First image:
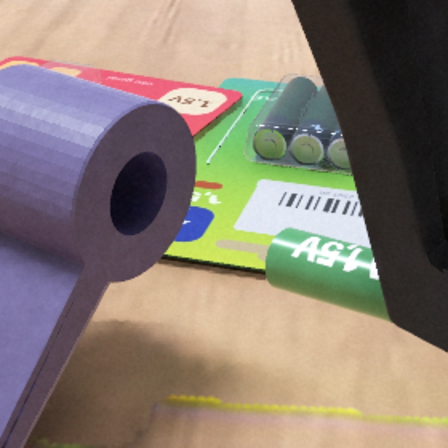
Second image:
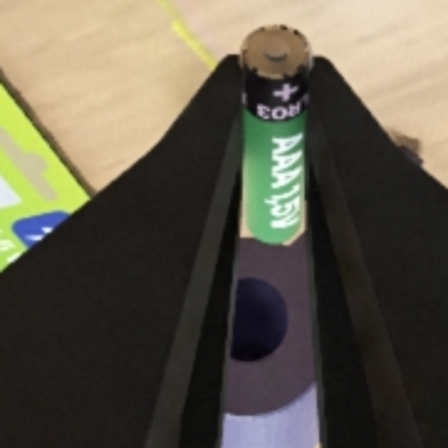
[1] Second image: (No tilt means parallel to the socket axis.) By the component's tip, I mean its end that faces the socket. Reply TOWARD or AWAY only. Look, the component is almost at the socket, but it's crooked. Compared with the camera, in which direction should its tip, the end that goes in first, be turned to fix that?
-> TOWARD
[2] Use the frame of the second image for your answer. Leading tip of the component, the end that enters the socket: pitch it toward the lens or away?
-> Toward the lens
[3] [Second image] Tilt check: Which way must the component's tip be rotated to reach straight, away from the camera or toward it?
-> The tip must be rotated 4.0° toward the camera.
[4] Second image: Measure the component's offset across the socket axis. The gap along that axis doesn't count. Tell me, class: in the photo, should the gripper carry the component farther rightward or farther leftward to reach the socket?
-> It should carry it farther leftward.
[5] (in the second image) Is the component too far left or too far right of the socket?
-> right
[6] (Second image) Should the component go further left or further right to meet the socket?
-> left
